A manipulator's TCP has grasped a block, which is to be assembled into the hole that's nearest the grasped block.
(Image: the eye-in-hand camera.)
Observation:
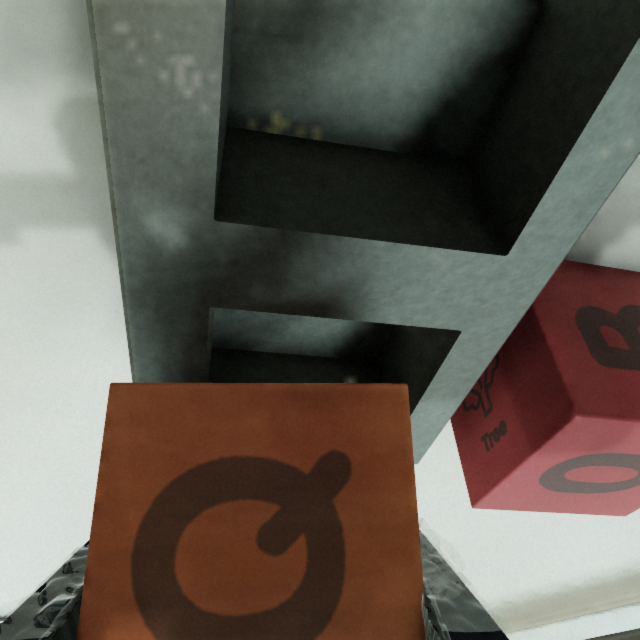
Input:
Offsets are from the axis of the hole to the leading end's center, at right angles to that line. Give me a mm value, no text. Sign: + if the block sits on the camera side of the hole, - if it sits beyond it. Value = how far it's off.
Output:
7.5
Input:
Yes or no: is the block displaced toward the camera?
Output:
Yes
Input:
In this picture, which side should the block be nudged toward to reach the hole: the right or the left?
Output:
It should be nudged toward the right.
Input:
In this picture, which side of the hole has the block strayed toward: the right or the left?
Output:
It has strayed toward the left.
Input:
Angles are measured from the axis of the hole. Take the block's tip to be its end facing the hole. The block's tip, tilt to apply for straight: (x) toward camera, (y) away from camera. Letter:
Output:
y
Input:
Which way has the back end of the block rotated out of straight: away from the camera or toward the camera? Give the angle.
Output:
Away from the camera, 19.3°
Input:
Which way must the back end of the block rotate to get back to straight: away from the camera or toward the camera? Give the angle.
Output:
Toward the camera, 19.3°
